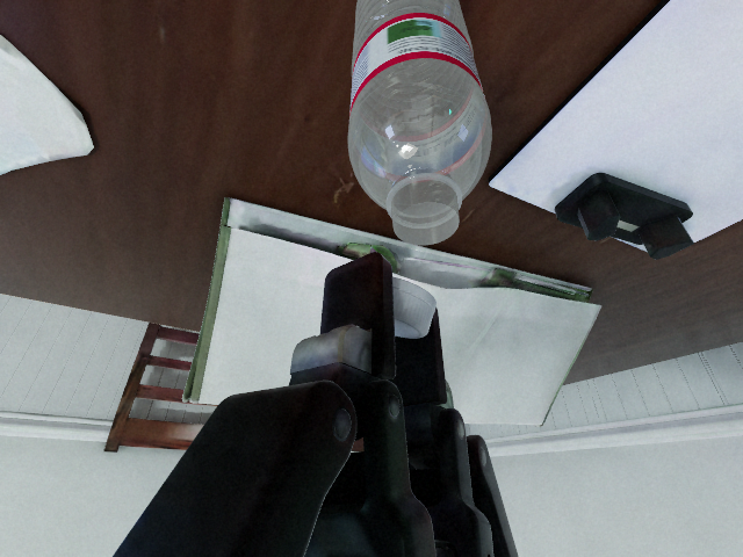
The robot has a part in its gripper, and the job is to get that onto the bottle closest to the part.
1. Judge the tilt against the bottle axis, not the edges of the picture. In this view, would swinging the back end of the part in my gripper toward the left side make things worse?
Yes
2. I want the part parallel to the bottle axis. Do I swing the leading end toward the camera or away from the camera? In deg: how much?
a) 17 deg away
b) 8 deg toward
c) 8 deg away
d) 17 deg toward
c
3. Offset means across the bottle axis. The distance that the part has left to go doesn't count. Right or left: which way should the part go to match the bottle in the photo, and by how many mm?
Right, 12.3 mm
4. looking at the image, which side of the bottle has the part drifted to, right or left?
left
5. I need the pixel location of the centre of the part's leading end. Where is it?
[395, 292]
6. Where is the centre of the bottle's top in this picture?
[425, 225]
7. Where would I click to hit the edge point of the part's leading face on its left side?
[355, 283]
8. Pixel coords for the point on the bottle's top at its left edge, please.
[392, 228]
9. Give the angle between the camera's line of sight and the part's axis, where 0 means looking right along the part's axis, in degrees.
71 deg
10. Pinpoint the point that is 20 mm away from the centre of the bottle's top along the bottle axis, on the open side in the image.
[430, 270]
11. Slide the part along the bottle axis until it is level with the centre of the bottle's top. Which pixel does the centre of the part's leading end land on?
[393, 231]
